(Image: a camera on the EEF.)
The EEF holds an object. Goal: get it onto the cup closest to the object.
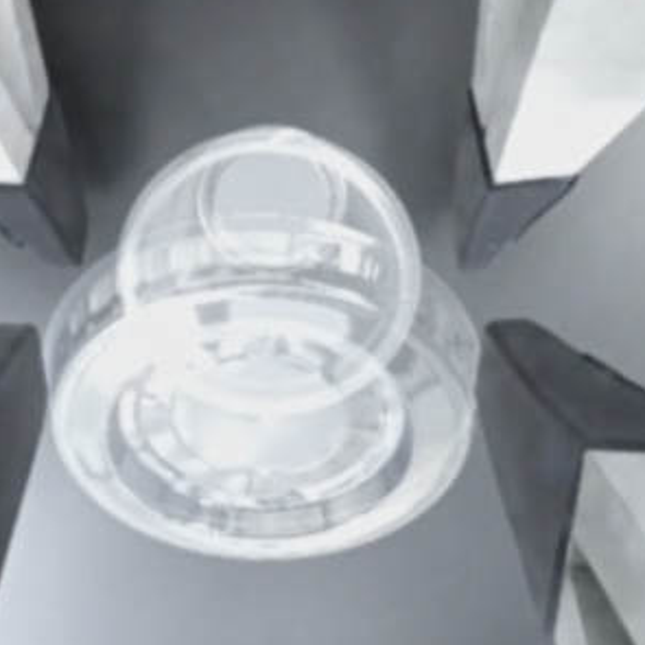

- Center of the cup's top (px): (267, 279)
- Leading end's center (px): (259, 383)
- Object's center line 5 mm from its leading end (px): (259, 420)
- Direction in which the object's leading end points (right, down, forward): [0.04, -0.55, 0.83]
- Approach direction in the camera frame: [0.06, -0.22, 0.97]
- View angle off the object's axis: 49°
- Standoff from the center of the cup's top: 41.0 mm
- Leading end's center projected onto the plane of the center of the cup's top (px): (267, 244)
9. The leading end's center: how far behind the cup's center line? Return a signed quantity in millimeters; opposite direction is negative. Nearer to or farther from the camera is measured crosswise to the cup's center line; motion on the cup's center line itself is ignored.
-5.4
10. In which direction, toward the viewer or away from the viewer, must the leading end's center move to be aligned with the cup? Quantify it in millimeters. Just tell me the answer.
Away, 5.4 mm
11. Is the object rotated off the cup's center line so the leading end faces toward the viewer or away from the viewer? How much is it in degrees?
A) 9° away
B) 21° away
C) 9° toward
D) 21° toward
D
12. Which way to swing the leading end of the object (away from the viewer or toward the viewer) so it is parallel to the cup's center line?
Away
